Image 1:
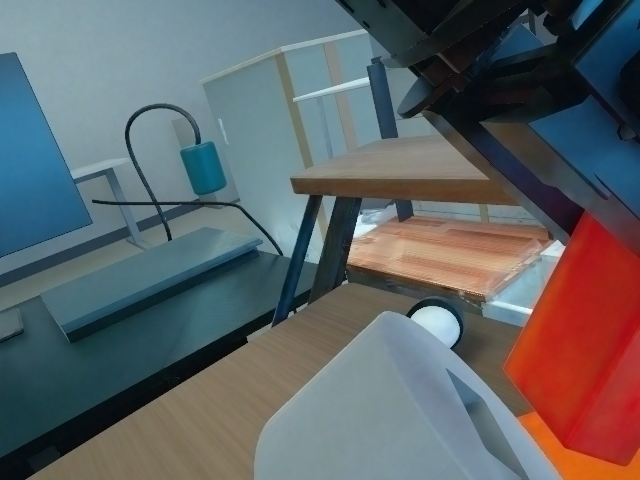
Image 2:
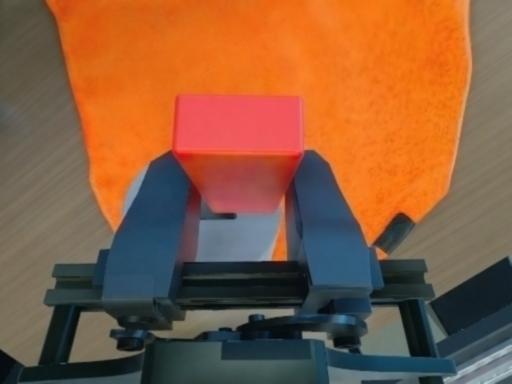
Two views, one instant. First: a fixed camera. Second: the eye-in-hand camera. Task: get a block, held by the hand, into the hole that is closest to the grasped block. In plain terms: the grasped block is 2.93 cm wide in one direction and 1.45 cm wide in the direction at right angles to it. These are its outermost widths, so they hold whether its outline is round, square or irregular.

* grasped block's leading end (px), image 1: (555,413)
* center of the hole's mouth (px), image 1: (484,420)
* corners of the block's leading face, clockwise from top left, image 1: (499,369), (550,385), (628,471), (563,451)
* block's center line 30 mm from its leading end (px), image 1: (622,295)
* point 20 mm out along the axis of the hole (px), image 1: (540,375)
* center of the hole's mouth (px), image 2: (203,204)
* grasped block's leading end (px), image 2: (244,198)
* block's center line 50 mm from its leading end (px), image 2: (242,168)
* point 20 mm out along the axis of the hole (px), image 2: (201,181)
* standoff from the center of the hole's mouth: 18.4 mm
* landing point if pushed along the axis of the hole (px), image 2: (242,218)
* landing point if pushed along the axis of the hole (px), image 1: (493,462)
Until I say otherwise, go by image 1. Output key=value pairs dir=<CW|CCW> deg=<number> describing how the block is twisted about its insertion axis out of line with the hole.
dir=CW deg=3
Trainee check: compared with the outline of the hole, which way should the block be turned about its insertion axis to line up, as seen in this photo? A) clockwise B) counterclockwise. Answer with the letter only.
B
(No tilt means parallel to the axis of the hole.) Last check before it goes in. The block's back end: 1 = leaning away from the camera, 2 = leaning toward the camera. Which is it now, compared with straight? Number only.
2
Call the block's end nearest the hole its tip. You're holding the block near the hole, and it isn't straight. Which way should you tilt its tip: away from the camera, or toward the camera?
toward
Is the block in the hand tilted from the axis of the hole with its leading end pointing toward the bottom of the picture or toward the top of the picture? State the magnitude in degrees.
down, 18°
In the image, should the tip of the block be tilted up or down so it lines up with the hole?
up
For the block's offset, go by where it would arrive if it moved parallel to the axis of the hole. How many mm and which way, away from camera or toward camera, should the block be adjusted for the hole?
20.2 mm away from the camera.
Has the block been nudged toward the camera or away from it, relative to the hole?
Toward it
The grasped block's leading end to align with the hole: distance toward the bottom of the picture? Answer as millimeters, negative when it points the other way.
-8.3
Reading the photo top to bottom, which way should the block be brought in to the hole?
Toward the top
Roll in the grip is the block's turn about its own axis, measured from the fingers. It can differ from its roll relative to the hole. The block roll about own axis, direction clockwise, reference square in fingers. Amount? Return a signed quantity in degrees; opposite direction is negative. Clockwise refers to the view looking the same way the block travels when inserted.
1
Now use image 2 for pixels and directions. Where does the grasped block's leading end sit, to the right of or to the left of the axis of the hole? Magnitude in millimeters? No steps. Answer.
right, 19.9 mm
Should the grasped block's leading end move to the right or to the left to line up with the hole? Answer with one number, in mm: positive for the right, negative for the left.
-19.9
